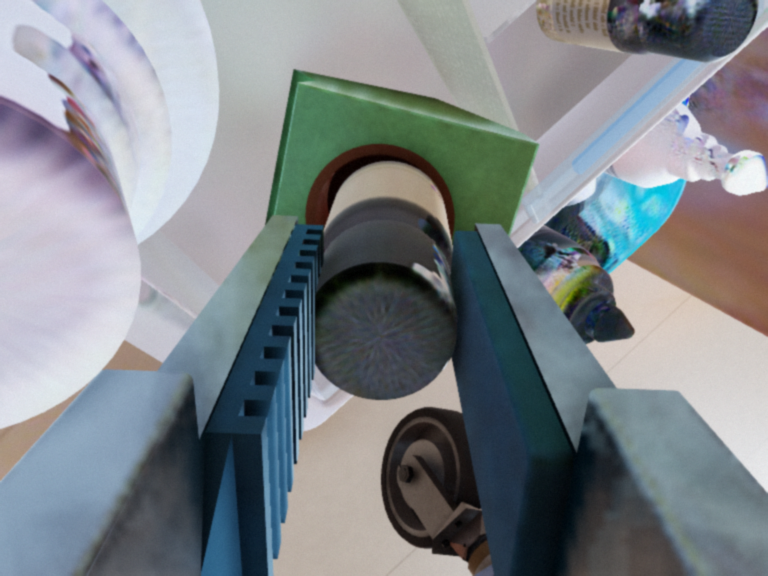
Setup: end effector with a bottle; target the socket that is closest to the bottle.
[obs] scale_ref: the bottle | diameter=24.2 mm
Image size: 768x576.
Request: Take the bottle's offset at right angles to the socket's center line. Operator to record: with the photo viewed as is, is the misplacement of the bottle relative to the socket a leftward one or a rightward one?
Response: Rightward
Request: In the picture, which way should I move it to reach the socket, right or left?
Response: left
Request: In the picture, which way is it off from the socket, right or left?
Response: right
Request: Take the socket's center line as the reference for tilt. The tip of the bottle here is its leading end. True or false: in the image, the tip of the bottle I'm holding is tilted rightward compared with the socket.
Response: False
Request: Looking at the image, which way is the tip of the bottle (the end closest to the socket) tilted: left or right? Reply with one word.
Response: left
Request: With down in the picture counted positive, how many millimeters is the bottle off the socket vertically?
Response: -1.6 mm
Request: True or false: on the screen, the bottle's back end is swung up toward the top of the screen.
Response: False
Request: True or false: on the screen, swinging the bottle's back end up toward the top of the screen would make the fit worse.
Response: False
